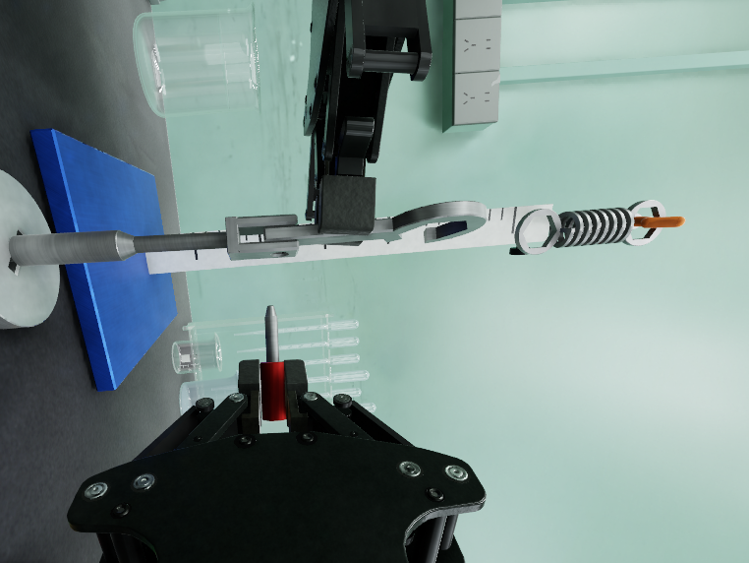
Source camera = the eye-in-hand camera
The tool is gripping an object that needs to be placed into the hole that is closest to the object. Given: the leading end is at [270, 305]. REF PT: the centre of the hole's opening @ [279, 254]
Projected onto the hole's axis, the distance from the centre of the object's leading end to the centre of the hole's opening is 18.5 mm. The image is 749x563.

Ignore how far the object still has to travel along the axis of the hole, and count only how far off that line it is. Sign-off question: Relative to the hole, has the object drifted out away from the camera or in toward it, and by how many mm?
Out away from the camera, 4.1 mm
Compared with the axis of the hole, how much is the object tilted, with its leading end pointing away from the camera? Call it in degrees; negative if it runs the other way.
1
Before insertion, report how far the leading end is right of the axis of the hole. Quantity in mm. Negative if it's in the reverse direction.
-4.7
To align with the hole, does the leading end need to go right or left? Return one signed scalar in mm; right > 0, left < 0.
4.7
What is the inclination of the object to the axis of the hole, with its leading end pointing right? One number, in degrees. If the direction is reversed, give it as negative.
1
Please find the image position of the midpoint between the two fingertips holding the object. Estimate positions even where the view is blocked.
[272, 378]
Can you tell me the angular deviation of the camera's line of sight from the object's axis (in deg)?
83°
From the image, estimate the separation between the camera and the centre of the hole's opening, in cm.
14.6 cm
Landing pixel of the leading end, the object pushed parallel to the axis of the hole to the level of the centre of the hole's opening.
[267, 257]
